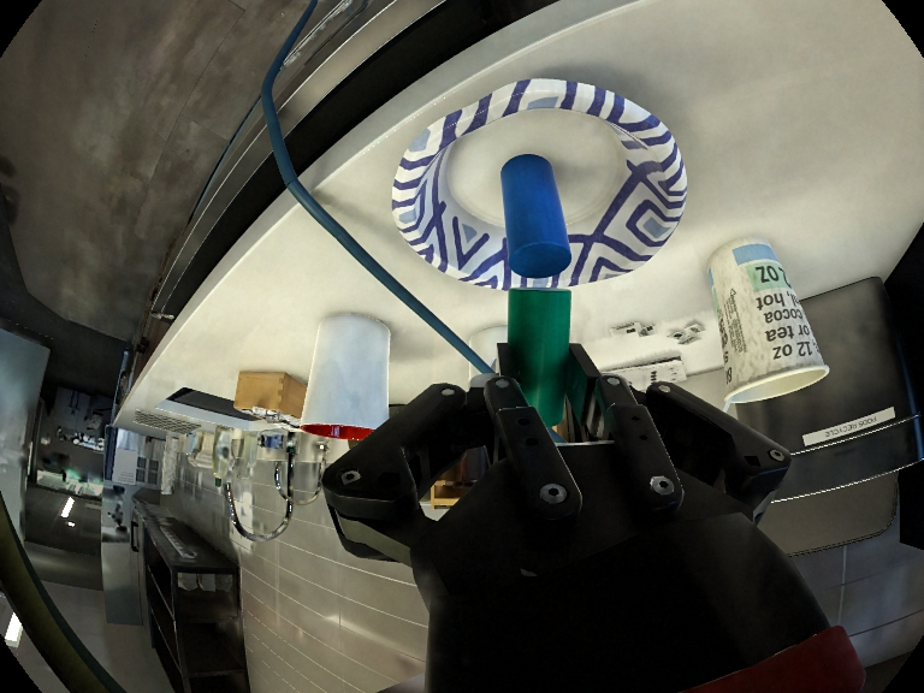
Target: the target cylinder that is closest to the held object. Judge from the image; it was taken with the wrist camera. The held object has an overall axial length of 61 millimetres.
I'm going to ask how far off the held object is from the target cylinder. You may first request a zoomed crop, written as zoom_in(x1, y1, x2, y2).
zoom_in(370, 200, 650, 480)
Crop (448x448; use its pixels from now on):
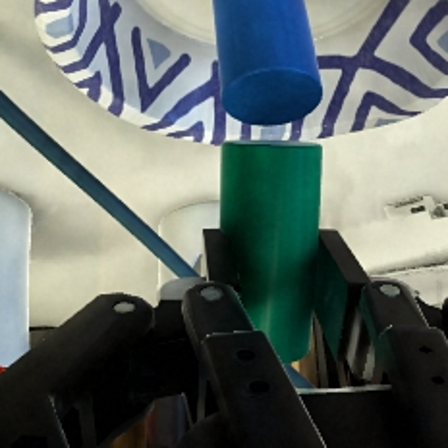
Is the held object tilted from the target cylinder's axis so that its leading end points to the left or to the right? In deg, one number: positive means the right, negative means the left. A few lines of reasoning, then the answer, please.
Leading end at (271, 142)
50 mm back along its center line: (265, 313)
If it were straight, that would be at (287, 319)
The difference has a component of 24.7 px to the left
At about 3.7 px/mm, that's 24.7 / 3.7 = 6.7 mm
Its tail end leans asin(6.7 / 50) = 8° that way, so its leading end points to the right
Answer: 8
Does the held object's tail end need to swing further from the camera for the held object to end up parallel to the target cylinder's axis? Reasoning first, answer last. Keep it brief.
If it were straight, the held object would be seen about 60° from end-on
It's seen about 93° from end-on
Its tail end leans 93 - 60 = 33° further from the camera, so its leading end points nearer to the camera
Answer: no
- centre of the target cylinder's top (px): (272, 100)
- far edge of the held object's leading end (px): (275, 139)
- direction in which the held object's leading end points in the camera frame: [0.00, -0.98, -0.21]
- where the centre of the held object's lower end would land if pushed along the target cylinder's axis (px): (267, 104)
